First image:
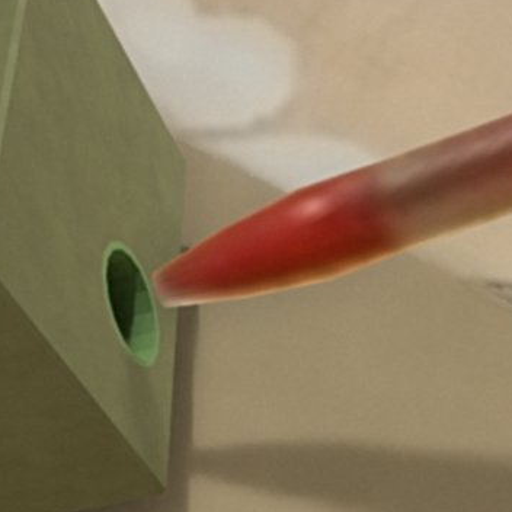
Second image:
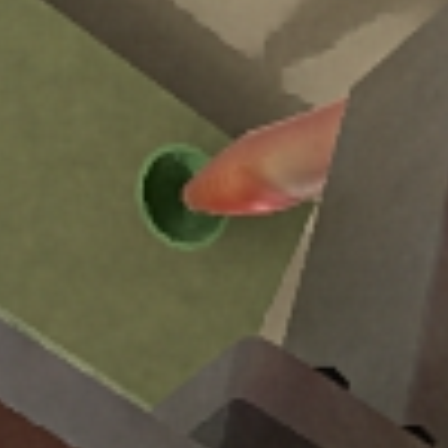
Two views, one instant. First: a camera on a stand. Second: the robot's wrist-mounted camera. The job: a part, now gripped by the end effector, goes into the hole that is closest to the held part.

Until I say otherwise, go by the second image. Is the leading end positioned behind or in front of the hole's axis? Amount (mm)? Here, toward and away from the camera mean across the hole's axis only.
In front, 1 mm
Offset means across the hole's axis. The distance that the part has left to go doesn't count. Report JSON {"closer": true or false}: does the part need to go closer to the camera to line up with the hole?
{"closer": false}
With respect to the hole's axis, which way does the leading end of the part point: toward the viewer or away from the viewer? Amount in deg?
Away, 5°
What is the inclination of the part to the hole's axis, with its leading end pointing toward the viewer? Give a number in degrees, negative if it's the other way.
-5
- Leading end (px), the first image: [161, 289]
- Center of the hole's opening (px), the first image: [132, 304]
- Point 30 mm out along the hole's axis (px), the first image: [374, 244]
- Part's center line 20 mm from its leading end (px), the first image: [317, 233]
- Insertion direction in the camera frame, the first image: [-0.95, 0.18, 0.25]
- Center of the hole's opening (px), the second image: [184, 196]
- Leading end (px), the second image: [196, 195]
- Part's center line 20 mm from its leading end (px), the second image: [265, 170]
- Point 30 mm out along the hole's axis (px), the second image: [304, 145]
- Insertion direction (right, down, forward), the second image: [-0.50, 0.20, 0.84]
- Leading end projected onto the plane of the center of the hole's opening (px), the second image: [180, 202]
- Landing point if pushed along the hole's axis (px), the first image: [128, 298]
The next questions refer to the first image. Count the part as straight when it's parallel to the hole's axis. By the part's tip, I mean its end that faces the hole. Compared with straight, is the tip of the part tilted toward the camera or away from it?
The tip is tilted 2° away from the camera.
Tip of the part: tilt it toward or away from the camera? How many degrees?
Toward, 2°
